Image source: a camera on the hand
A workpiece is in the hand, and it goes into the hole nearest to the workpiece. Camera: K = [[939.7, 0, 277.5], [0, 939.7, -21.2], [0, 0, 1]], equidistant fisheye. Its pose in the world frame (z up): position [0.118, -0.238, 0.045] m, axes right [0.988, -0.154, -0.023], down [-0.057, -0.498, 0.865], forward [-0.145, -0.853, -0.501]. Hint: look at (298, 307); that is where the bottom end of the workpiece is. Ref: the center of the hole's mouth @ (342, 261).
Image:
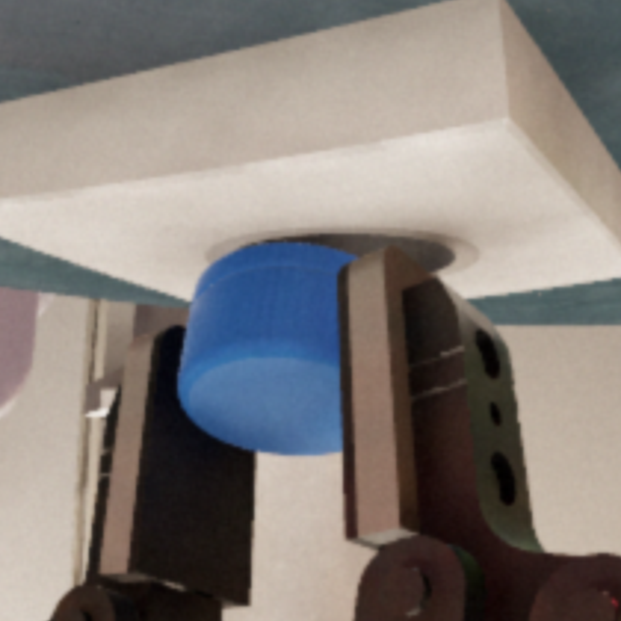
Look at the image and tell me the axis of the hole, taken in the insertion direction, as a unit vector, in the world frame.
[0.00, 0.00, -1.00]
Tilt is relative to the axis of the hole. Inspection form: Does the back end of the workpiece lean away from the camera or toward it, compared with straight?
The back end leans 27° toward the camera.
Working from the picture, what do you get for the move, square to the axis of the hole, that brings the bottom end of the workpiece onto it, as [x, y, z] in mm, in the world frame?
[5.9, -3.0, 0.0]
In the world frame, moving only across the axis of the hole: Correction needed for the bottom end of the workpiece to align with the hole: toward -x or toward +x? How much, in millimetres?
5.9 mm +x
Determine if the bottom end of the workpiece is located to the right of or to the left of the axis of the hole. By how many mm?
6.2 mm left
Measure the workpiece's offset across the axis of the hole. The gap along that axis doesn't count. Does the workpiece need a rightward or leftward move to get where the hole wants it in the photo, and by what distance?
Rightward, 6.2 mm
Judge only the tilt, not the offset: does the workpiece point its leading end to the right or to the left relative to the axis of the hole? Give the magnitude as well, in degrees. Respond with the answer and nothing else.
4° right
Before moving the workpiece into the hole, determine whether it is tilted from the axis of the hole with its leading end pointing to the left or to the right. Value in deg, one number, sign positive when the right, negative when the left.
4
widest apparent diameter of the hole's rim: 226 px
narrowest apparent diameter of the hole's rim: 50 px
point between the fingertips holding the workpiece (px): (293, 363)
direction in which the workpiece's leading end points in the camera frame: [0.11, -0.54, 0.83]
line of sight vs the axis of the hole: 77°
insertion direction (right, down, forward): [0.02, -0.87, 0.50]
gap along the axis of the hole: 7.4 mm
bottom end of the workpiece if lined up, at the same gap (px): (342, 310)
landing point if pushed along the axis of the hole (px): (299, 257)
